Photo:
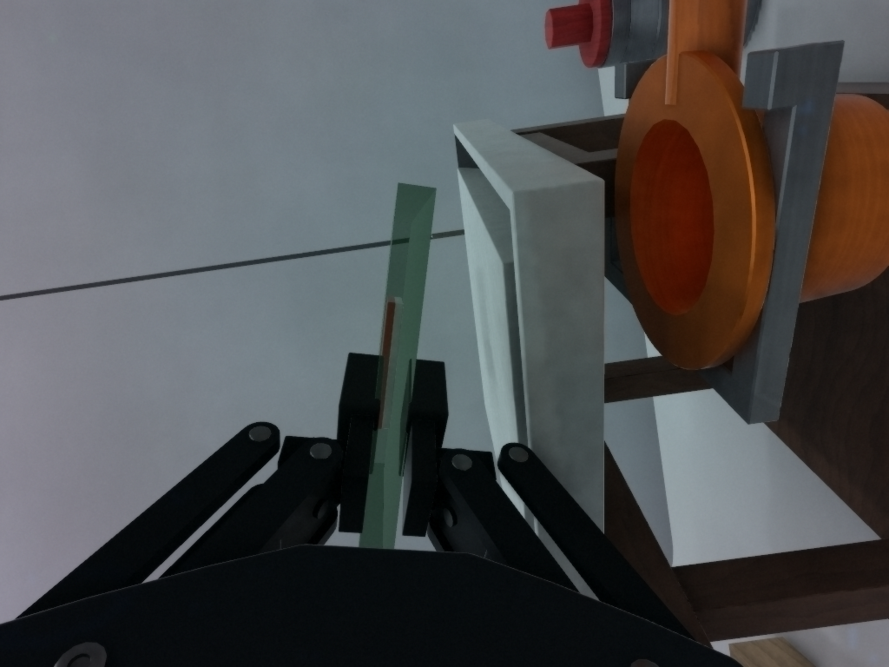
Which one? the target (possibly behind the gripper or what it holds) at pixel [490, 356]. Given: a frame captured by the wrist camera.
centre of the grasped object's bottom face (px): (400, 378)
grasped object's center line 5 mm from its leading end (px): (383, 376)
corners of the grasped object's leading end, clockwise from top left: (436, 187), (380, 666), (384, 463), (411, 223)
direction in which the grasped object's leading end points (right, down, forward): [0.99, 0.11, 0.12]
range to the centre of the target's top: 17.8 cm
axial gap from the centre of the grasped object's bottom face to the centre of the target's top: 28 mm
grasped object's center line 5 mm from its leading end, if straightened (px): (383, 380)
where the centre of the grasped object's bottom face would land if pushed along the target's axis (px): (497, 364)

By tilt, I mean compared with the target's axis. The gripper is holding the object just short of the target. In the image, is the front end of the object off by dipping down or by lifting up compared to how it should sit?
down

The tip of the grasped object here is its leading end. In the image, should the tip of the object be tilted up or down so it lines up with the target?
up

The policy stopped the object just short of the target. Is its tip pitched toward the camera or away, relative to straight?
Its tip is pitched away from the camera.

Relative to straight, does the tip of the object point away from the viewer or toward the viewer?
away

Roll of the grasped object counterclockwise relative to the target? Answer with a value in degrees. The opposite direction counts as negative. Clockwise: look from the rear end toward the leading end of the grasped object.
17

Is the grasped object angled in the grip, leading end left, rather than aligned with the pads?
no

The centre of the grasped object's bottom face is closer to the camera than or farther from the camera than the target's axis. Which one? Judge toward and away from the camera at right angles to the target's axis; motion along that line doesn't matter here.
closer
